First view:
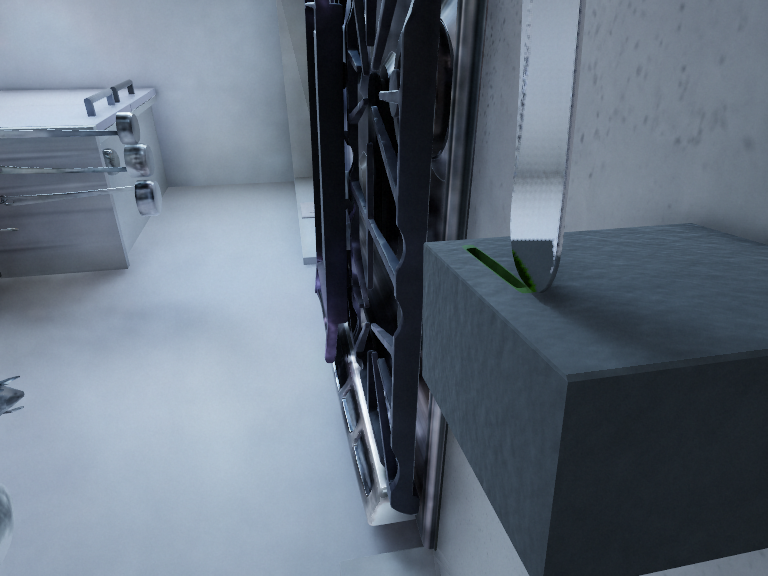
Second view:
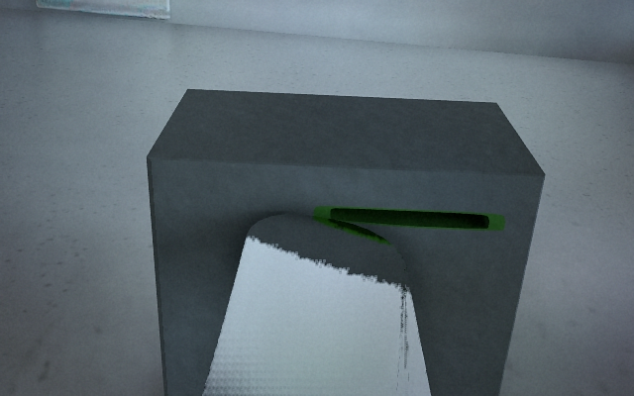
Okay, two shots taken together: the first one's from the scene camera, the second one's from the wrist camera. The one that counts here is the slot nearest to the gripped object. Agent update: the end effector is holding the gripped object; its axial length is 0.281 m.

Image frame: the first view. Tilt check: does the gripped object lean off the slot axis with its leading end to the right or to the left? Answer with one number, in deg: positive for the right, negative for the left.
1

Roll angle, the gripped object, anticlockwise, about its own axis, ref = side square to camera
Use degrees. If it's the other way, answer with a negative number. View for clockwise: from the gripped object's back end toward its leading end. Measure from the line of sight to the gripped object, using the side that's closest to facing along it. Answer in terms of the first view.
19

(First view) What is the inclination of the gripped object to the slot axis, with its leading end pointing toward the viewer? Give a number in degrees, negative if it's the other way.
-1

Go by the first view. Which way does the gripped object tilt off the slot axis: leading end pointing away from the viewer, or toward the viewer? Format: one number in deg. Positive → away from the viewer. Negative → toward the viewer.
1

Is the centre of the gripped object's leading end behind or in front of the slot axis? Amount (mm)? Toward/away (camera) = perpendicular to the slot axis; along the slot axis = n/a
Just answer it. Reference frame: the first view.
13.5 mm in front

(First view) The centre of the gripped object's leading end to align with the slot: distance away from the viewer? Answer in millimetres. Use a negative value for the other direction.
13.5
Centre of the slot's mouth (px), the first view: [493, 265]
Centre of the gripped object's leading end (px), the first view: [528, 285]
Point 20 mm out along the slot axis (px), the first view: [498, 177]
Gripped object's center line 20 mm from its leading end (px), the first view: [535, 186]
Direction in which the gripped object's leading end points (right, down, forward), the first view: [0.04, 0.93, 0.36]
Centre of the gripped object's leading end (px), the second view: [327, 220]
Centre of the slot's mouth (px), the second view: [409, 218]
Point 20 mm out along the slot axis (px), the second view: [422, 276]
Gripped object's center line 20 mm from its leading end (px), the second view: [326, 276]
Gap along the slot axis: 0.6 mm
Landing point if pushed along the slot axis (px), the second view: [327, 218]
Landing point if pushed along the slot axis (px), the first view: [527, 287]

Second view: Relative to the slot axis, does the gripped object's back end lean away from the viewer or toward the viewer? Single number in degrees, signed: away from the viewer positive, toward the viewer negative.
-1

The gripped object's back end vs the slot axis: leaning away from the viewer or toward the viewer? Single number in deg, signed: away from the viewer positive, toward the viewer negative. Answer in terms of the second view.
-1
